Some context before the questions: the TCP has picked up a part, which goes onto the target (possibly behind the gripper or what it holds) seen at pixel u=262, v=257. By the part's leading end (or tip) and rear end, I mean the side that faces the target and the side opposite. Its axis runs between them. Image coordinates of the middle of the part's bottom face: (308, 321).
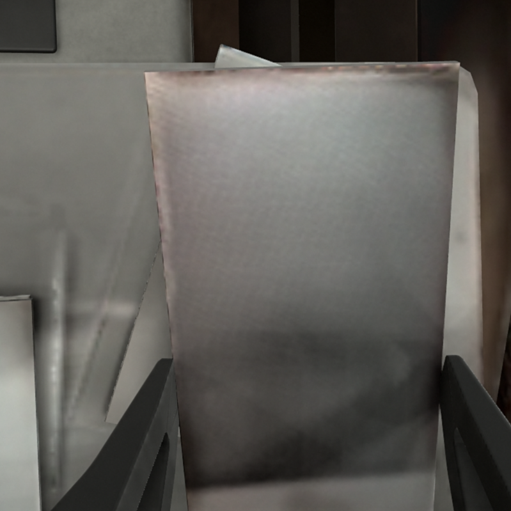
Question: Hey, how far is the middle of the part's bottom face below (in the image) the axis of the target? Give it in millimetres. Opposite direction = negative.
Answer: 7.8
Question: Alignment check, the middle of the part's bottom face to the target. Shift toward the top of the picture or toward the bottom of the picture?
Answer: Up
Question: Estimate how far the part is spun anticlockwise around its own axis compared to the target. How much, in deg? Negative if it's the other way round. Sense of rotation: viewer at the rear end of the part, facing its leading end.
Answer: 21
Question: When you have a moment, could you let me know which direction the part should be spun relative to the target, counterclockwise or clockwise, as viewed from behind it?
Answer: Clockwise
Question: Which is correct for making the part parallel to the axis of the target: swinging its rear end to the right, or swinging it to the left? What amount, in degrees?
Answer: 9° right
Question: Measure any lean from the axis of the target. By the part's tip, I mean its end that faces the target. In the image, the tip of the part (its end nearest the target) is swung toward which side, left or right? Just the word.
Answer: right
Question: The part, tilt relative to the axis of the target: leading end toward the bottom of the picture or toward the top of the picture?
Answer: Up
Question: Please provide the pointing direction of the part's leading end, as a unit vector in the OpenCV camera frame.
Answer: [-0.08, -0.32, 0.94]
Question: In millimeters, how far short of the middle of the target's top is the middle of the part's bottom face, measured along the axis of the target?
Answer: Hard to tell from nearly end-on: probably 43 to 63 mm. A look from the side would help.
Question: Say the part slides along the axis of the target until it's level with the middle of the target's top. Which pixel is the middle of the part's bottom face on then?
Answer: (266, 282)
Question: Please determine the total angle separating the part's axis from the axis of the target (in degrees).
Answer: 20
